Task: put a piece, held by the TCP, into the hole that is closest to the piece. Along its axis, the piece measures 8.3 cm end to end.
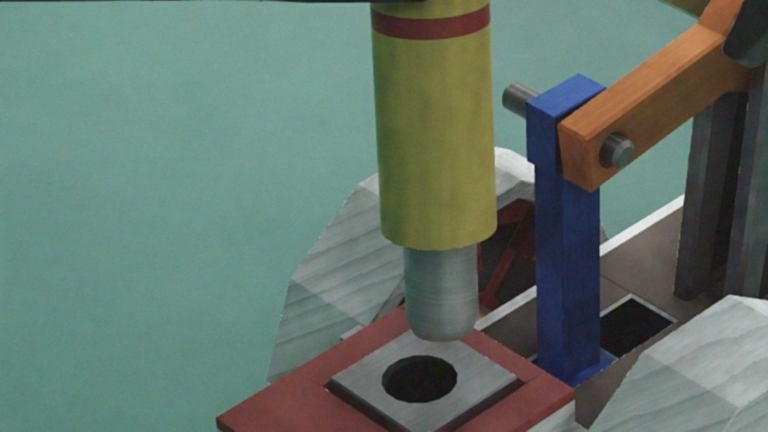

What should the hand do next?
Tilt the piece's upper end 14° nearer to the camera, pivoting on its leading end. Move the piece 5.0 mm to the left and 2.6 mm nearer to the camera. Then guide it straight in.
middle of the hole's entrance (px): (419, 379)
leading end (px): (442, 329)
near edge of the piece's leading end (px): (443, 343)
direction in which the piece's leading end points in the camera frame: [0.04, 0.93, 0.37]
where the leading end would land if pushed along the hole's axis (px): (444, 369)
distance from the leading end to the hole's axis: 5.6 mm
